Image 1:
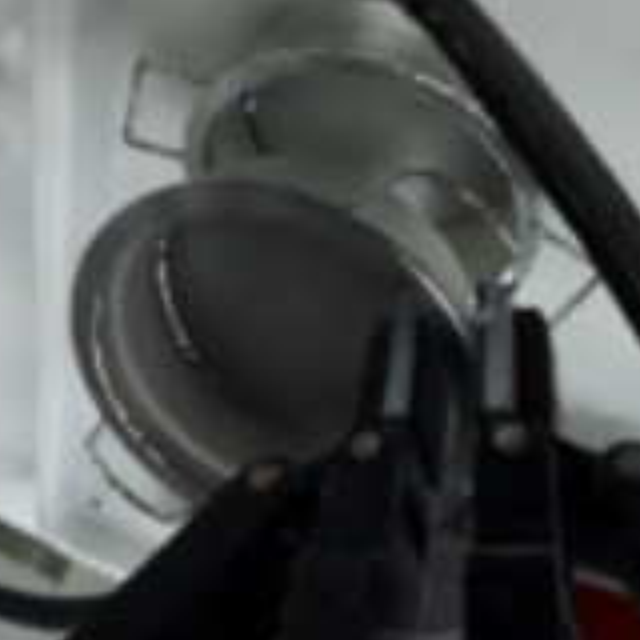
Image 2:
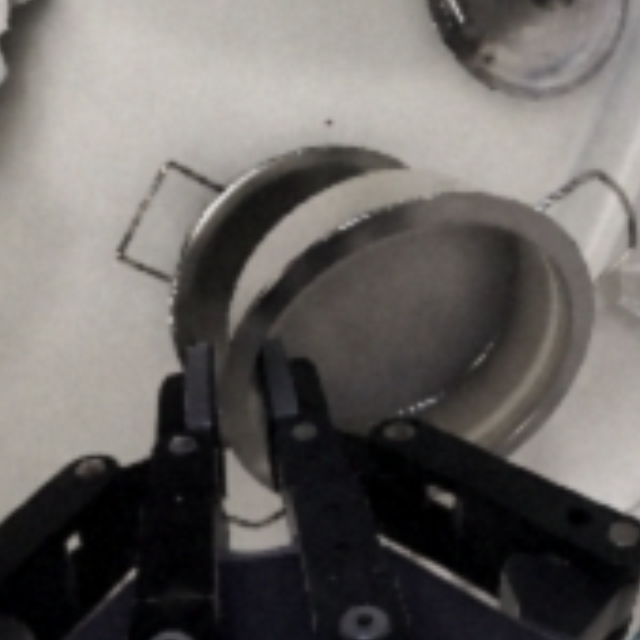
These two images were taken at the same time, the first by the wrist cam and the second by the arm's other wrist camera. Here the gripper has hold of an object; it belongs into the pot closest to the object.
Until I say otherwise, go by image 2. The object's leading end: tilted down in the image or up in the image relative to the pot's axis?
Up
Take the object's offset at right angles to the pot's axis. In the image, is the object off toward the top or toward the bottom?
Top
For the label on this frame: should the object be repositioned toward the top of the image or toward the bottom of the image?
Bottom
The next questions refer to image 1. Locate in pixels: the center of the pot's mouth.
(352, 206)
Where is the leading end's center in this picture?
(309, 307)
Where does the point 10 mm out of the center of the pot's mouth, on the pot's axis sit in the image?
(342, 233)
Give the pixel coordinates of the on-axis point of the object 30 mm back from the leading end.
(264, 383)
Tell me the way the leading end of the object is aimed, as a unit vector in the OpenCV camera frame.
[0.32, -0.41, 0.86]
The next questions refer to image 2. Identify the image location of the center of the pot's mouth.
(331, 305)
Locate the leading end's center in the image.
(381, 307)
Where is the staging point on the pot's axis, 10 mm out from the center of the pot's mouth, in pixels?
(341, 315)
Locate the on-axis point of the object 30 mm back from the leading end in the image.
(420, 376)
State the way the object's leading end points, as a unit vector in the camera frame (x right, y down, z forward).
[-0.22, -0.44, 0.87]
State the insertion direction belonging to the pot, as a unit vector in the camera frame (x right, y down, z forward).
[-0.26, -0.15, 0.95]
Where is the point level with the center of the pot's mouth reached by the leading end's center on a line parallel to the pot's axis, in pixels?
(346, 281)
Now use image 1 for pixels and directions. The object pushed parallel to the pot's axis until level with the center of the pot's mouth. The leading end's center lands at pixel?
(341, 224)
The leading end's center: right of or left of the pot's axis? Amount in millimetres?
Left, 1.1 mm
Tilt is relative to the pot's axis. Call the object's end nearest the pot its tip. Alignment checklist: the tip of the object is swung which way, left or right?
right
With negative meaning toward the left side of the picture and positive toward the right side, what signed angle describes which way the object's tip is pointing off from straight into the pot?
+6°
